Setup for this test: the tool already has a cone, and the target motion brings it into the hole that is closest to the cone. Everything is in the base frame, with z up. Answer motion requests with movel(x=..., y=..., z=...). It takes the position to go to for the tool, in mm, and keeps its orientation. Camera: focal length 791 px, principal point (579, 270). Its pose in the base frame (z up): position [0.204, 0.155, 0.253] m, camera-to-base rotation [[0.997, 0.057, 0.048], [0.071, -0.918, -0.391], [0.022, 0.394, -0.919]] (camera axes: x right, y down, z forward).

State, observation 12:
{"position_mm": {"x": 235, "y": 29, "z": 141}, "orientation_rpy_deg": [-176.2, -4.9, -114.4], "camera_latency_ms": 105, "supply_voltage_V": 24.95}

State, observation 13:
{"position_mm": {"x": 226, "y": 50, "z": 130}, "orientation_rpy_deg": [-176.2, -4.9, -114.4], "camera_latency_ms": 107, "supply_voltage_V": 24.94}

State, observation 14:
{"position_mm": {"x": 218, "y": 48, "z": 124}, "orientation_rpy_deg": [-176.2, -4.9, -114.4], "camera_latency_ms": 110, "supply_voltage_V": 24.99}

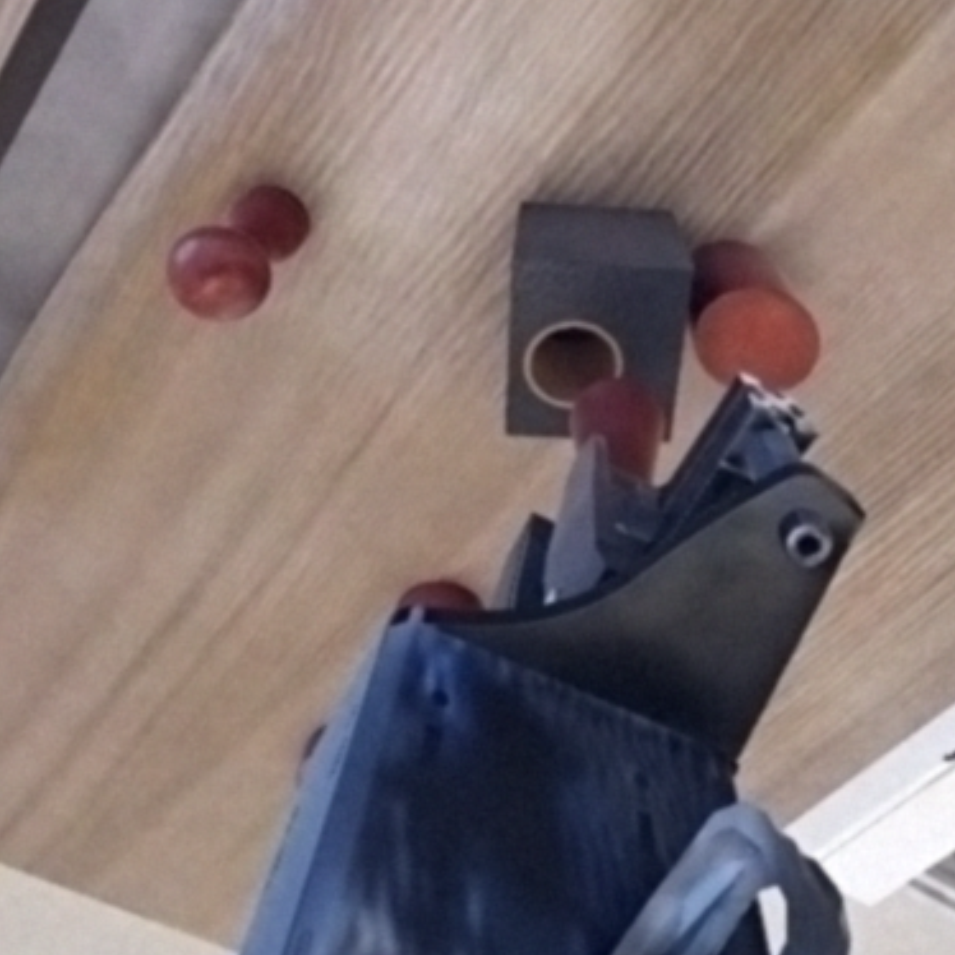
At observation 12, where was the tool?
{"x": 235, "y": 29, "z": 141}
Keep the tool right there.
movel(x=218, y=48, z=124)
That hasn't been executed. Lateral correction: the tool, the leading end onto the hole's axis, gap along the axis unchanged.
movel(x=207, y=48, z=124)
